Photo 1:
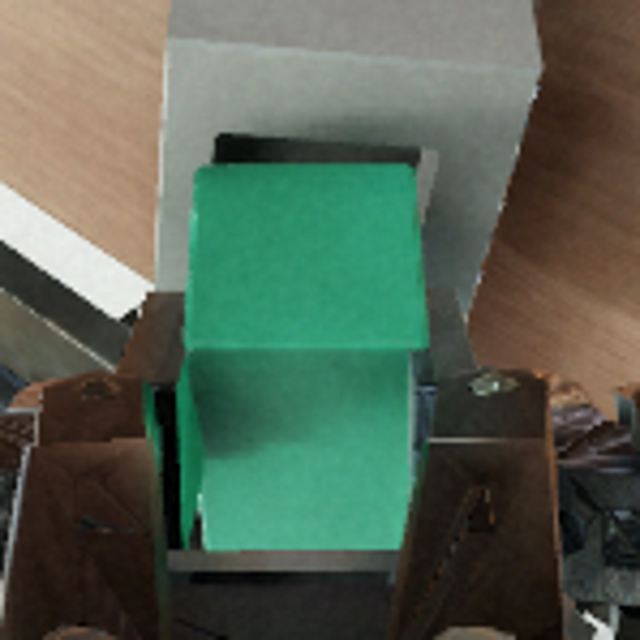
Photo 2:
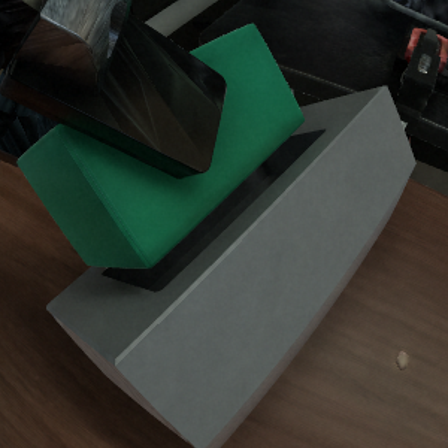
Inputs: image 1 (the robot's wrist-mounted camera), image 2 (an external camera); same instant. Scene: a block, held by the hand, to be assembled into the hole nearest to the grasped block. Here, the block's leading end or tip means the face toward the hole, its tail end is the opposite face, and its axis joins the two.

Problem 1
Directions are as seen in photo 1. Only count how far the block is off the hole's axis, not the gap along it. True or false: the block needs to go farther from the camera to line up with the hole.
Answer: True

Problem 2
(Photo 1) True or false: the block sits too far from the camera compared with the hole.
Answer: False

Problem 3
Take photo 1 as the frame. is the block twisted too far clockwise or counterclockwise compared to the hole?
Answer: counterclockwise
